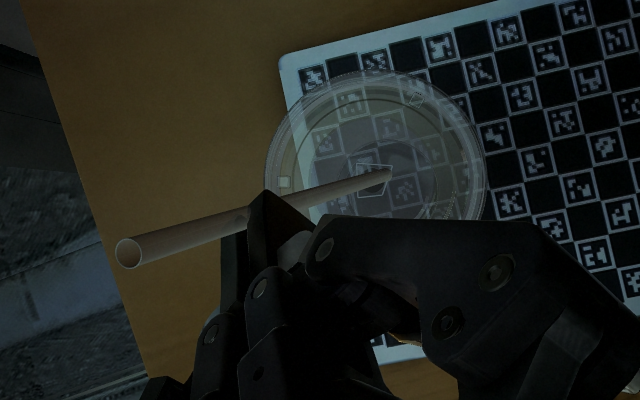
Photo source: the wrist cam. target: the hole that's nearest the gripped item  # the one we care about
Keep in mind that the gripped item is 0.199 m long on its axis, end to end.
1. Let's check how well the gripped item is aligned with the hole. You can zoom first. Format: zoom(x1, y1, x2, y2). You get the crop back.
zoom(330, 140, 430, 240)
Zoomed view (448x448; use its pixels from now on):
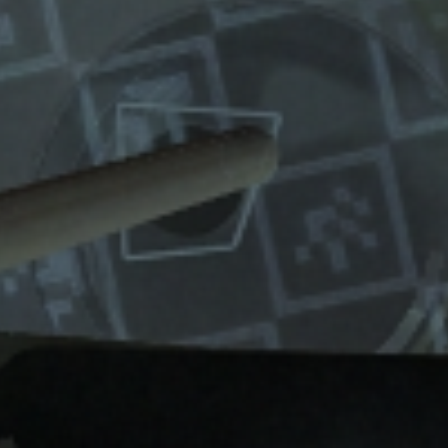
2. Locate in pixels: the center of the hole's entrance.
[189, 165]
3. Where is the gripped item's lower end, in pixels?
[249, 154]
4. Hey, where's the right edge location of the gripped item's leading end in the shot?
[279, 155]
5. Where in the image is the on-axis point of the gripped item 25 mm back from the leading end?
[181, 175]
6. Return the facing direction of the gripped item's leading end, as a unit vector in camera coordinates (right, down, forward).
[0.33, -0.11, 0.94]
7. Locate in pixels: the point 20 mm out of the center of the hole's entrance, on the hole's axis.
[171, 158]
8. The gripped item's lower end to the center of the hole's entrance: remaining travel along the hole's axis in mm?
Hard to tell from nearly end-on: probably 0 to 35 mm. A look from the side would help.
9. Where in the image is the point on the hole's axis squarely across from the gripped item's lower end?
[182, 163]
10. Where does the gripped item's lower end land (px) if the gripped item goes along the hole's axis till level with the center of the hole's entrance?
[254, 157]
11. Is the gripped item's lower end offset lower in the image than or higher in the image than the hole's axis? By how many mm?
higher, 0.8 mm
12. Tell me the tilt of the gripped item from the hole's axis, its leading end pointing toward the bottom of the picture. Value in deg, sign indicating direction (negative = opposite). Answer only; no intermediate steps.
-6
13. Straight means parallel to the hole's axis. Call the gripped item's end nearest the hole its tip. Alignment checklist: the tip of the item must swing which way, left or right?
left
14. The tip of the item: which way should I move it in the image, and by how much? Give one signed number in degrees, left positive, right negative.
10°
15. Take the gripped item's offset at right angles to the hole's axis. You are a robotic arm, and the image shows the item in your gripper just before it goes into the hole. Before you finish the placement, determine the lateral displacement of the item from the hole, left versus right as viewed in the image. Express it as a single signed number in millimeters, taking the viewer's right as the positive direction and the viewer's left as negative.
+6.5 mm
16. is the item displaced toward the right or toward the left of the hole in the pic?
toward the right
